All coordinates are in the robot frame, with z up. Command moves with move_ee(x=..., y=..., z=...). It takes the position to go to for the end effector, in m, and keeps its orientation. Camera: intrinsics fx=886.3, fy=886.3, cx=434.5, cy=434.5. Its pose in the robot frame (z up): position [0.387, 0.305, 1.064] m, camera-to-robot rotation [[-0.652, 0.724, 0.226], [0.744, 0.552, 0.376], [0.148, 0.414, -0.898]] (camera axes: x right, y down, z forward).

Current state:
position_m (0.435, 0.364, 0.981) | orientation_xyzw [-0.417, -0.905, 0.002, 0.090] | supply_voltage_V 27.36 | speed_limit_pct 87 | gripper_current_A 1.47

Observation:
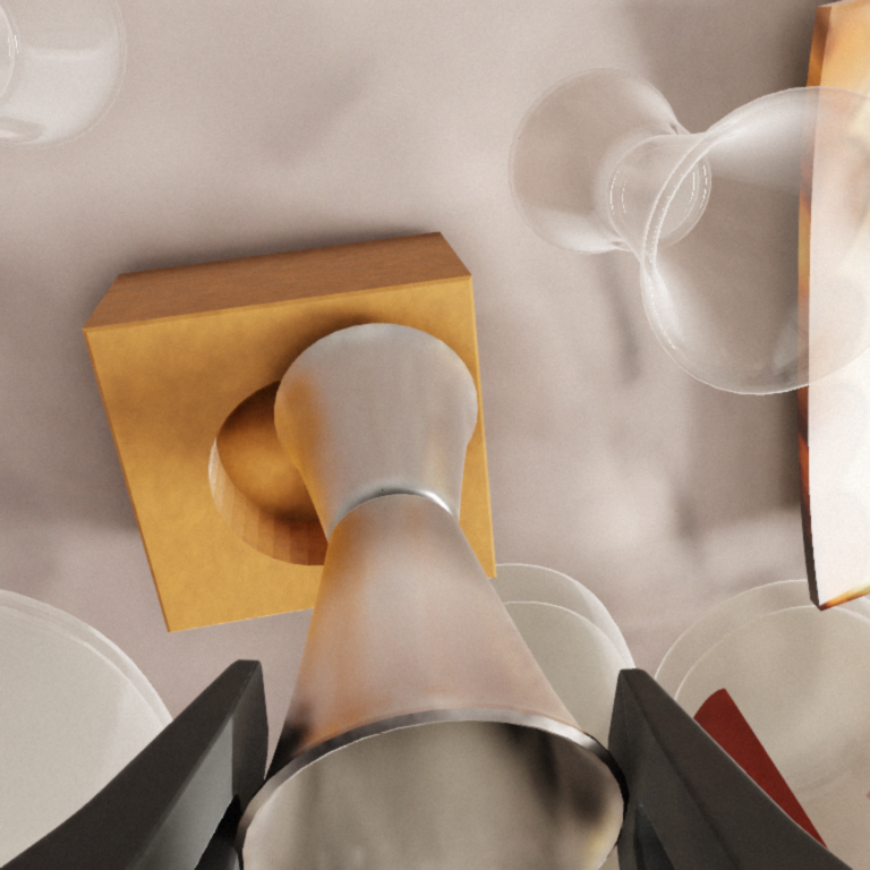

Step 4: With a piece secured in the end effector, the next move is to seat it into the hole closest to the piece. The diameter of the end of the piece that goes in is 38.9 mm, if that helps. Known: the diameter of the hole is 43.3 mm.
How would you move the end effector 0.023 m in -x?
move_ee(x=0.412, y=0.364, z=0.981)
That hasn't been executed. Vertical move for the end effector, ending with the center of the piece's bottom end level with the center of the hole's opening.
move_ee(x=0.435, y=0.364, z=0.977)
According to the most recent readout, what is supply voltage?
27.36 V
